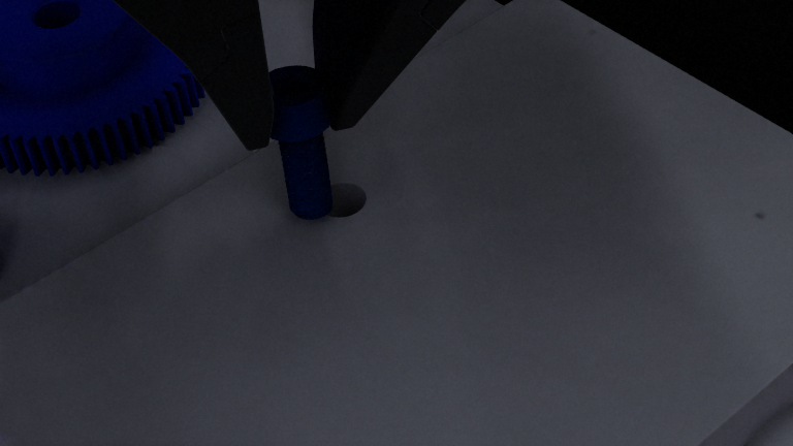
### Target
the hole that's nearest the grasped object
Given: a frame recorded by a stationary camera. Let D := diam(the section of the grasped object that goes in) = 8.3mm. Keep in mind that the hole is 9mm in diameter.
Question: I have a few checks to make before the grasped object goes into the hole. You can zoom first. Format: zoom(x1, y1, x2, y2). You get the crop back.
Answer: zoom(240, 30, 470, 260)
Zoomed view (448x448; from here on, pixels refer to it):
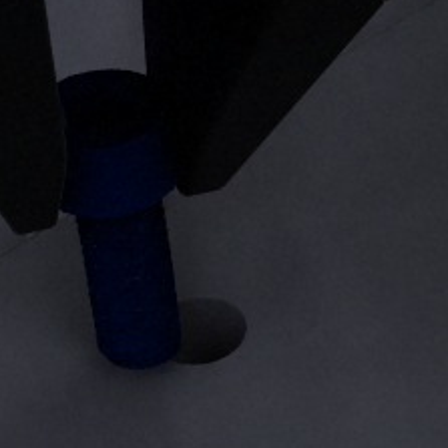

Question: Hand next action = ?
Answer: Tilt the grasped object's rear end 4 degrees toward the viewer, pivoting on its leading end. Move the grasped object 5.8 mm to the right and 2.2 mm away from the viewer. Then push it straight in.

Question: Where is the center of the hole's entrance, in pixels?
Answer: [198, 328]

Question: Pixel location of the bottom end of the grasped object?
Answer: [140, 343]

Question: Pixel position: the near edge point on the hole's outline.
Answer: [203, 361]

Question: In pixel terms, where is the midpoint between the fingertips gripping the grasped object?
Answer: [94, 189]

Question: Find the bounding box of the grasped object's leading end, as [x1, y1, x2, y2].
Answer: [98, 316, 181, 370]

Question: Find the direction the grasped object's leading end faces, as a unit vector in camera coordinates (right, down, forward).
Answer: [0.08, 0.75, 0.66]

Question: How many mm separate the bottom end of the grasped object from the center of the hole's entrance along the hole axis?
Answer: 1.4 mm

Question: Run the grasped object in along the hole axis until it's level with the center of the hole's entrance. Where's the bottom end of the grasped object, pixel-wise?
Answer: [141, 353]

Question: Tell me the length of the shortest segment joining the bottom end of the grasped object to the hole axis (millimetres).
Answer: 6.2 mm
